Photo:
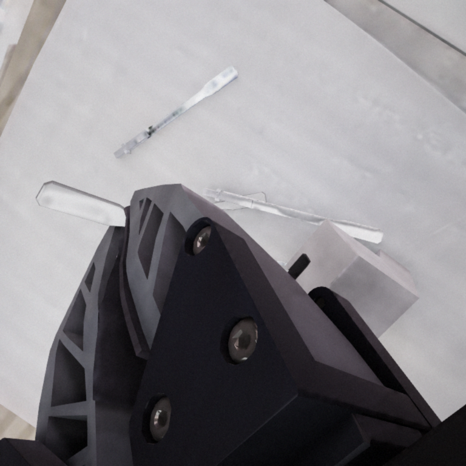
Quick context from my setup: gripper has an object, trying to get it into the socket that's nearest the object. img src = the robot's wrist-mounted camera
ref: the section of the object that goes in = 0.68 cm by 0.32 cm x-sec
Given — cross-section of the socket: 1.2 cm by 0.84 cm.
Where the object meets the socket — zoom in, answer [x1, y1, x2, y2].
[250, 230, 350, 330]
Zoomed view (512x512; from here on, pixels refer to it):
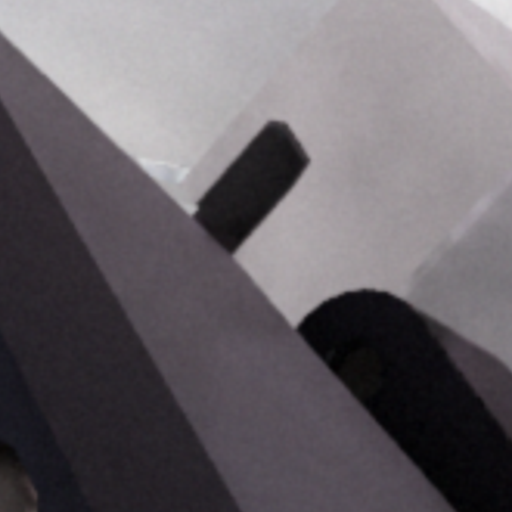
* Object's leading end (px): (175, 212)
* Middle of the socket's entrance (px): (244, 194)
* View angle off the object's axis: 38 degrees
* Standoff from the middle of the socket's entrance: 2.9 mm
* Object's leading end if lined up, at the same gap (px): (218, 178)
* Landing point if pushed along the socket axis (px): (201, 228)
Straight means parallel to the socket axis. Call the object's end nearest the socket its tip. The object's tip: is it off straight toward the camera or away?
Away, by 22°.
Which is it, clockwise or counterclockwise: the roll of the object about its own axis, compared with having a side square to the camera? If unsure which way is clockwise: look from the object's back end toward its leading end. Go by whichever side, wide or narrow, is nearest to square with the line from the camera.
Clockwise
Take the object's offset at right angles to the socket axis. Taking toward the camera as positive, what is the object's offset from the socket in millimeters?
-2.9 mm
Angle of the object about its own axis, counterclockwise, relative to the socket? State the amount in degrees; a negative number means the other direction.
-2
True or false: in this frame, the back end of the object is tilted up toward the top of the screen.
False
